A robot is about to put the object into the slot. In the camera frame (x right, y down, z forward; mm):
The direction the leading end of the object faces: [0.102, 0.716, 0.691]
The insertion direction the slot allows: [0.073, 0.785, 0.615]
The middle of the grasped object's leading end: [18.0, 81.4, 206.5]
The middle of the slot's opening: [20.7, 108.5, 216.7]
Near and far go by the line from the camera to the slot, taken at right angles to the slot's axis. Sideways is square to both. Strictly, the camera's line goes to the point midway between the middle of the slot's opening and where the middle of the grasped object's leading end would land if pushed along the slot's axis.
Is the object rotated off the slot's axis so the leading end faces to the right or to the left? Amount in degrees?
1° right

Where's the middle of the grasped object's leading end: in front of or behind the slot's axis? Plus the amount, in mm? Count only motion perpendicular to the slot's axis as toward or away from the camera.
9 mm behind

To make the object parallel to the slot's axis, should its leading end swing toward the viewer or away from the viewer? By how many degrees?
6° toward

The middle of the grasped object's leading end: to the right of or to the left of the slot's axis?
Left
